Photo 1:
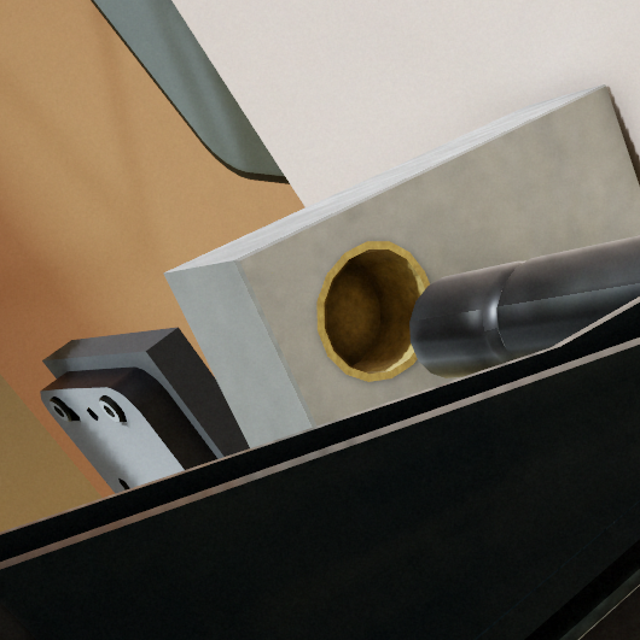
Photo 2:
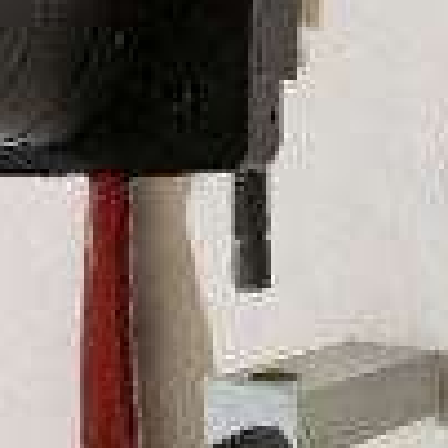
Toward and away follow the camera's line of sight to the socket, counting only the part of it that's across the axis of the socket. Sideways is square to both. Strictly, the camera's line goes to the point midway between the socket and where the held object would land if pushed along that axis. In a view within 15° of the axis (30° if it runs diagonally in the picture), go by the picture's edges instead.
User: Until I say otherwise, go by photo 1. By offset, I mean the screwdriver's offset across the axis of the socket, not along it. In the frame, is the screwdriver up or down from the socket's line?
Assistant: It's down from the line in the frame.
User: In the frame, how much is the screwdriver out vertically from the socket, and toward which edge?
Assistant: 2.5 mm, toward the bottom edge
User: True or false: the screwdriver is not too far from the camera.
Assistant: True
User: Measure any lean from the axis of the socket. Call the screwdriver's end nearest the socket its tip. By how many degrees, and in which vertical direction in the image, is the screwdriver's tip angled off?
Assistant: 3° down
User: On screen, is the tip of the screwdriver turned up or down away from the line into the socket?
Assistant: down
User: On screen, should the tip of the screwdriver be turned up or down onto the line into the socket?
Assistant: up
